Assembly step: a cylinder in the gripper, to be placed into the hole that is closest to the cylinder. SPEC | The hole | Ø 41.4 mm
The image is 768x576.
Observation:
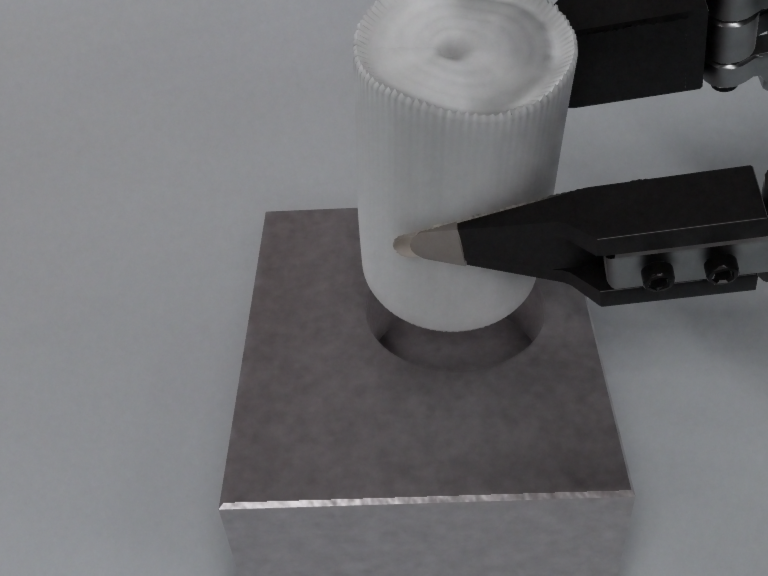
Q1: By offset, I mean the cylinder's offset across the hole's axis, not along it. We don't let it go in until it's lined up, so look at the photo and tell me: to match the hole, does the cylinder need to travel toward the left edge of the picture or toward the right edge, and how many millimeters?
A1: Toward the right edge, 1 mm

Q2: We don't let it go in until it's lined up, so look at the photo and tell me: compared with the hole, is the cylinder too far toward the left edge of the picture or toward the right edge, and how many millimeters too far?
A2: Toward the left edge, 1 mm

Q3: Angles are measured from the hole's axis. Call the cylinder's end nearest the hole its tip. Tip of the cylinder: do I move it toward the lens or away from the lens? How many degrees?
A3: Toward the lens, 13°

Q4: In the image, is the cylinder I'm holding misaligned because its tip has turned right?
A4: No

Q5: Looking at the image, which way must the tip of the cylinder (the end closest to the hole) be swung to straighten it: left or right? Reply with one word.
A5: right

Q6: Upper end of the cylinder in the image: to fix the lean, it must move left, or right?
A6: left
